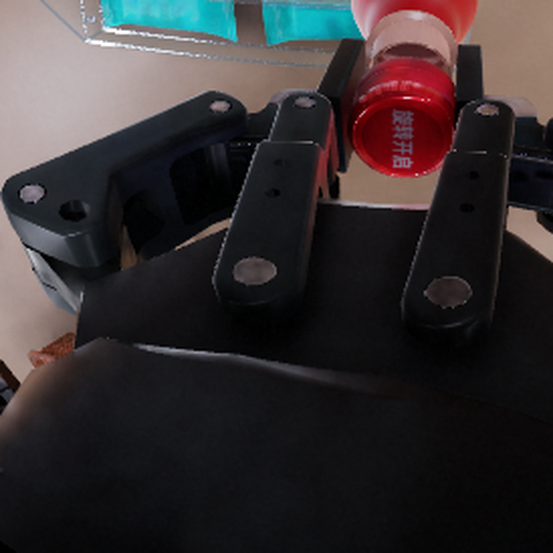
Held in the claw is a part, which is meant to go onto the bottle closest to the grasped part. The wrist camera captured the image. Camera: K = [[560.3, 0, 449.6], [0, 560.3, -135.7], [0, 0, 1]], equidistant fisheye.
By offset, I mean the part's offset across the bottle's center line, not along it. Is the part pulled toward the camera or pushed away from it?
pushed

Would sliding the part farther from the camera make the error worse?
Yes

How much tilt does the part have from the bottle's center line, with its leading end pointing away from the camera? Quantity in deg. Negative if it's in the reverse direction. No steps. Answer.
-3

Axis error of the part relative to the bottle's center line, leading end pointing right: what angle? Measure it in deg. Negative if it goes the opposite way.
1
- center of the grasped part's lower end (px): [407, 100]
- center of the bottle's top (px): [409, 79]
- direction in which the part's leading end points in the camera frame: [-0.01, -0.12, 0.99]
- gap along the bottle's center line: 5 mm
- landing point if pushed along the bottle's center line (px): [408, 92]
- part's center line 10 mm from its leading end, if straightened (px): [406, 118]
